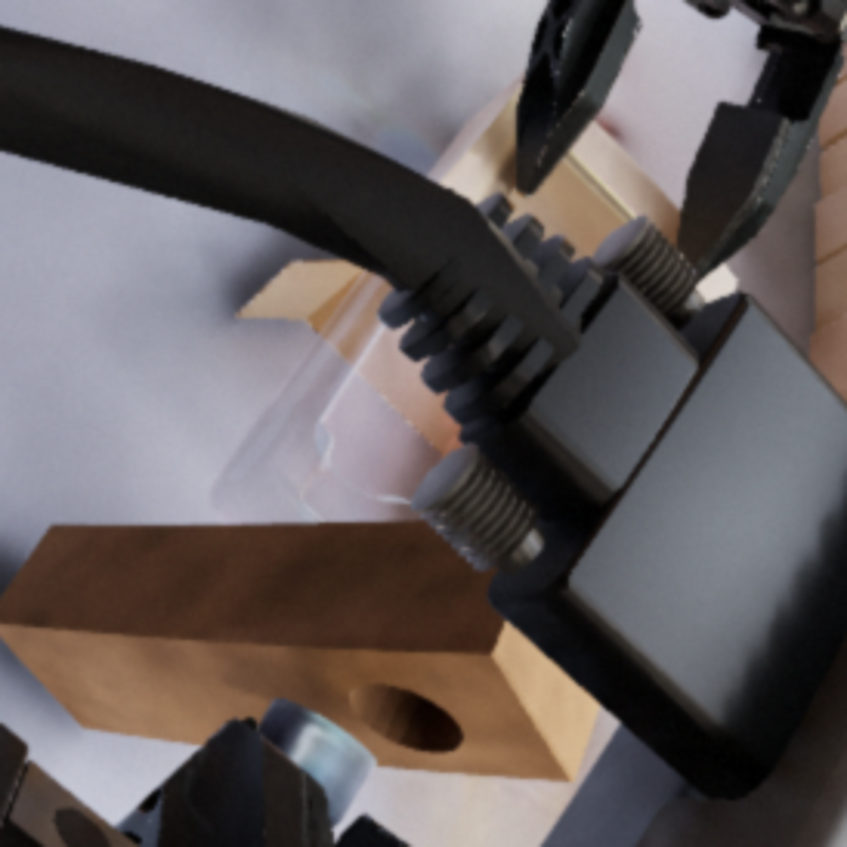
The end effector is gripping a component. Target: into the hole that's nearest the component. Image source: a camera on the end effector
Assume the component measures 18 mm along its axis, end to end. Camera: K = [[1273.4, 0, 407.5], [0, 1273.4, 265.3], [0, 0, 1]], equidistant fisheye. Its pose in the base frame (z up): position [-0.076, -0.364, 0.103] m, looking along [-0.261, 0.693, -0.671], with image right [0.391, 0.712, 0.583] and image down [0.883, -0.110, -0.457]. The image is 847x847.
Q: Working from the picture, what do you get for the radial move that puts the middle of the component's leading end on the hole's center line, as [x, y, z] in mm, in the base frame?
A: [7.0, 5.1, 4.8]
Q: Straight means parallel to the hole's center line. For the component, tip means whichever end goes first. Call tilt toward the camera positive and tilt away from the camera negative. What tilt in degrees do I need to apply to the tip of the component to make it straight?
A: -13.2°
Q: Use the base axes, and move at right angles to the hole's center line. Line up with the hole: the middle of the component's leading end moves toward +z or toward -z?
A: +z
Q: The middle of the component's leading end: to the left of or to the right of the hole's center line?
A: Left
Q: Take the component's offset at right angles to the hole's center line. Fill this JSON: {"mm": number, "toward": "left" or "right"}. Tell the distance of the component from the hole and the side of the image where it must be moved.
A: {"mm": 9.9, "toward": "right"}
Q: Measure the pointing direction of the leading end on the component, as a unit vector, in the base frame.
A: [-0.57, 0.79, 0.25]
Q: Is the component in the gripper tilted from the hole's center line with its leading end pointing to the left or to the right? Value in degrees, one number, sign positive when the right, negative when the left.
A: 6.3
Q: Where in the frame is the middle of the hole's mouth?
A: (405, 719)
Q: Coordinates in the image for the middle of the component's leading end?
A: (324, 731)
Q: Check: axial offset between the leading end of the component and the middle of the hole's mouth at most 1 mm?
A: No
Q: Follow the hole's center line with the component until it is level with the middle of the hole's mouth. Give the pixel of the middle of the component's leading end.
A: (343, 693)
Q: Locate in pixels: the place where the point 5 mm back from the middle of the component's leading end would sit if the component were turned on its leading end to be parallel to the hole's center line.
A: (311, 760)
